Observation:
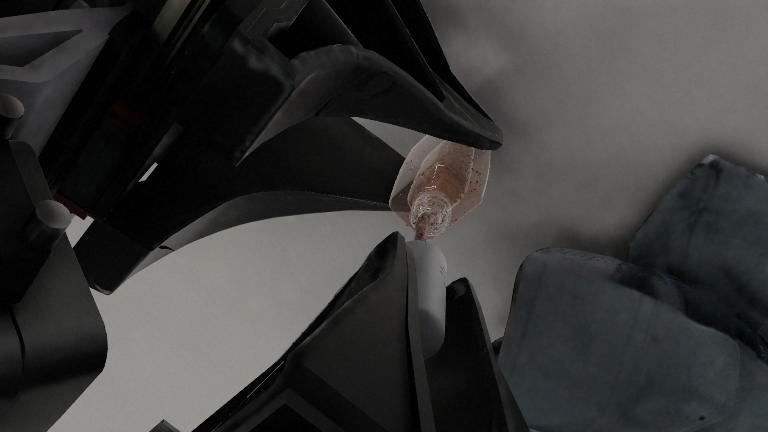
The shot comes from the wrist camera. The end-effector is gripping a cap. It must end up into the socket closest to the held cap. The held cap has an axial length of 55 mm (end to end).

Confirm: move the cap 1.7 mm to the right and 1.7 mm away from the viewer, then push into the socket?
No. Tilt the cap's tail end 4.9° to the left and 8.6° away from the viewer, pivoting on its leading end. Then make that move, and push it straight in.
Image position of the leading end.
(422, 220)
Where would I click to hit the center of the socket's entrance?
(428, 221)
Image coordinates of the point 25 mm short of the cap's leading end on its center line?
(418, 265)
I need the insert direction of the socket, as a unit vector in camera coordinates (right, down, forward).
[0.21, -0.54, 0.81]
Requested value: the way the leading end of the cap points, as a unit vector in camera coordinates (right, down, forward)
[0.10, -0.44, 0.89]
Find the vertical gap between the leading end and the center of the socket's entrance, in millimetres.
2.8 mm
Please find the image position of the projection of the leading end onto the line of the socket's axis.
(427, 227)
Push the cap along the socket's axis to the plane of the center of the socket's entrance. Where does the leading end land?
(424, 215)
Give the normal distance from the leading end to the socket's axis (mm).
2.4 mm
